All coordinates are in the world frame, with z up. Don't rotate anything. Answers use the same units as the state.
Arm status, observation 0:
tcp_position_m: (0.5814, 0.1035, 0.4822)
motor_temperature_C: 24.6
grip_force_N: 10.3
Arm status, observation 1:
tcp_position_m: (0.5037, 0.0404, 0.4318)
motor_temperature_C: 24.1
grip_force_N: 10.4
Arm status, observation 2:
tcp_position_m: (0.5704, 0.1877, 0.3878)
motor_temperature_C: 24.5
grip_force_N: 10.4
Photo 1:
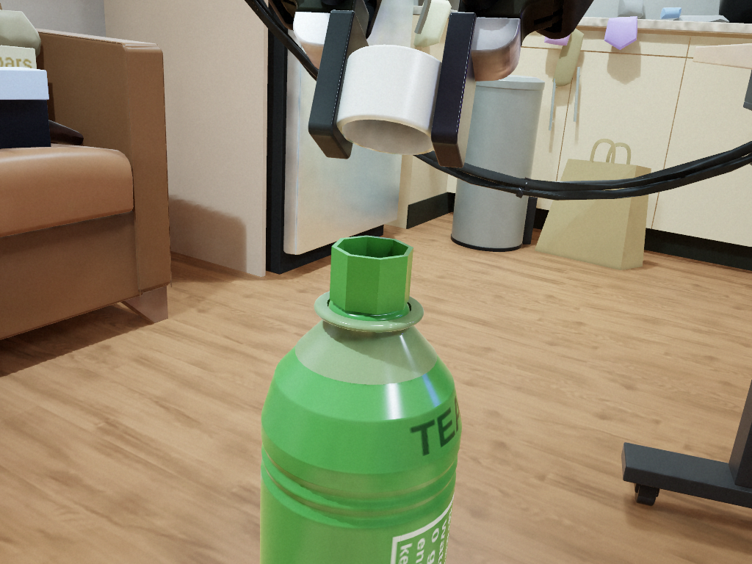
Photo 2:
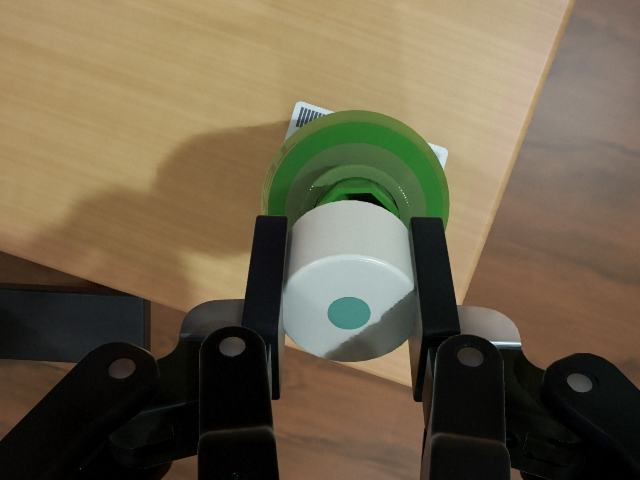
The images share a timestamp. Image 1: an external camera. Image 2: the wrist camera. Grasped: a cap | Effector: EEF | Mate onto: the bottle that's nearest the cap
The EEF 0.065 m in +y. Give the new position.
(0.5704, 0.2527, 0.3878)
